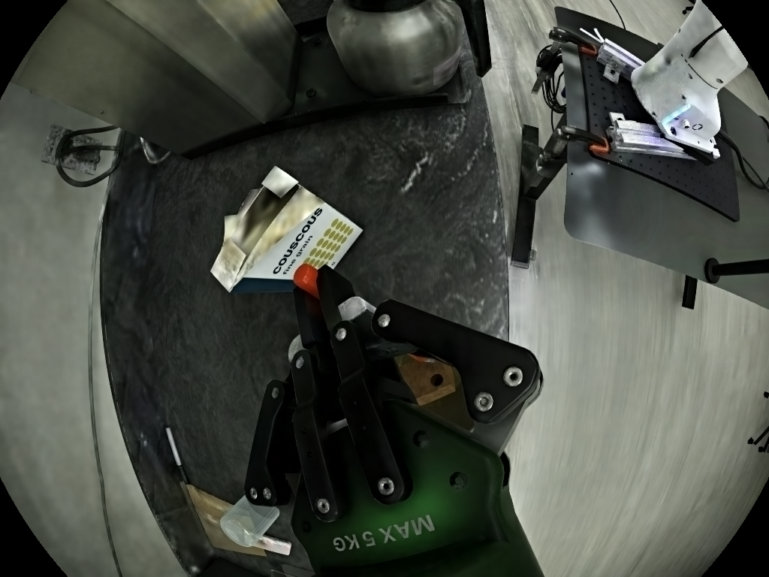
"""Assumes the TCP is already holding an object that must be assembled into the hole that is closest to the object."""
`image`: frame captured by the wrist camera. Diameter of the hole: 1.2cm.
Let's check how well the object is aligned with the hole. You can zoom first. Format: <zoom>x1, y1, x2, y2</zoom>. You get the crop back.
<zoom>390, 340, 490, 440</zoom>
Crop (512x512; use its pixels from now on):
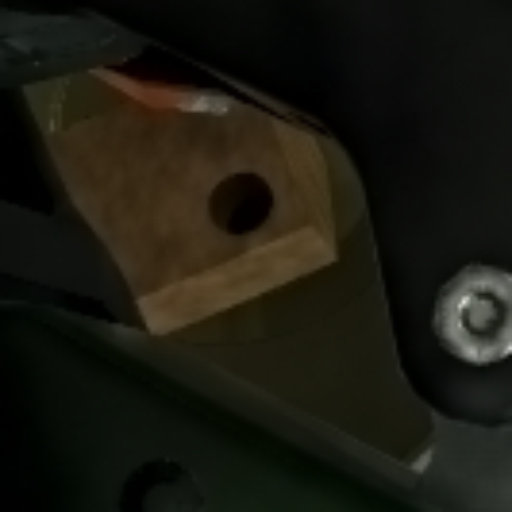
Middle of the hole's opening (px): (240, 203)
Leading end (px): (230, 111)
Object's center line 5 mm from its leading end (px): (217, 103)
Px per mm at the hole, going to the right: 5.5
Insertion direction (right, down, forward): [0.42, 0.59, 0.69]
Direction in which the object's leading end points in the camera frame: [0.55, 0.46, 0.69]
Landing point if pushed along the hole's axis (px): (275, 173)
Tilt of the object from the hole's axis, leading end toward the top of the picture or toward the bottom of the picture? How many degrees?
Hard to tell from this view: somewhere between 14 deg up and 15 deg down. I'd look again from closer, or from another side.
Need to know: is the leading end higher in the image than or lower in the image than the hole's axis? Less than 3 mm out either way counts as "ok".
Higher
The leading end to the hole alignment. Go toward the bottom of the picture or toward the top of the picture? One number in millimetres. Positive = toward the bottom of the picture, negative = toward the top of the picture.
4.3
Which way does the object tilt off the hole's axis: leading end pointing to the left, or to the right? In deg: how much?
9 deg right
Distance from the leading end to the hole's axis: 8.2 mm
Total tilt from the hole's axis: 11 deg
